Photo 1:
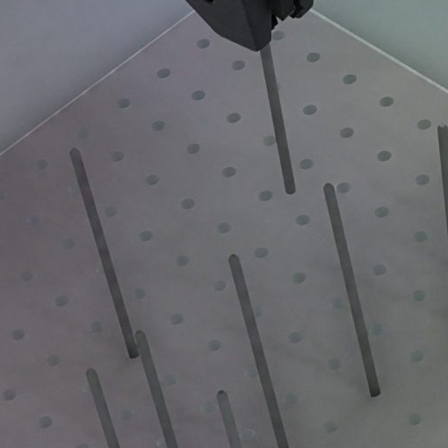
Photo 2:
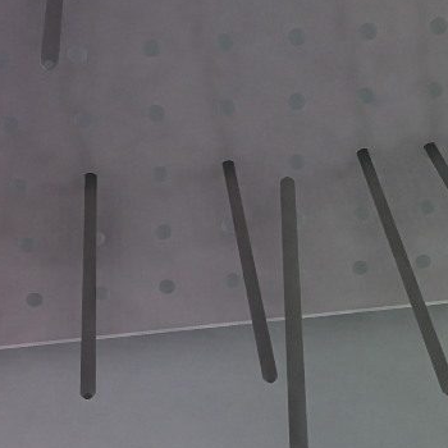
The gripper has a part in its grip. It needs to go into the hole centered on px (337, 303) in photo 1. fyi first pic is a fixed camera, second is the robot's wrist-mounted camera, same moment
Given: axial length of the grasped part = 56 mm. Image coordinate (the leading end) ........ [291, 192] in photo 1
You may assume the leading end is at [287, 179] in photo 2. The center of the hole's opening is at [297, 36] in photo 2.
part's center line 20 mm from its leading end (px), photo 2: [293, 314]
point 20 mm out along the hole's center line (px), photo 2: [321, 100]
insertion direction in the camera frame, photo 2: [-0.13, -0.49, 0.86]
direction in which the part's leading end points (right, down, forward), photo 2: [-0.02, -0.68, 0.74]
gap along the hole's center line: 32.7 mm
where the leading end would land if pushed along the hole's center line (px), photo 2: [253, 62]
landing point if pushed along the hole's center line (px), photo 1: [324, 332]

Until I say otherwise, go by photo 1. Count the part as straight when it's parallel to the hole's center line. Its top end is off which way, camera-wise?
Toward the camera.

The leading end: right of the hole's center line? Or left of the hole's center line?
left

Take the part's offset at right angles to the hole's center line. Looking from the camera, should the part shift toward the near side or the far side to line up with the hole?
Far side

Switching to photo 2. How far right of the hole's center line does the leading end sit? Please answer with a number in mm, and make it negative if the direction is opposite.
-6.7

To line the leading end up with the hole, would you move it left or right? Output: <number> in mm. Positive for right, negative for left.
6.7
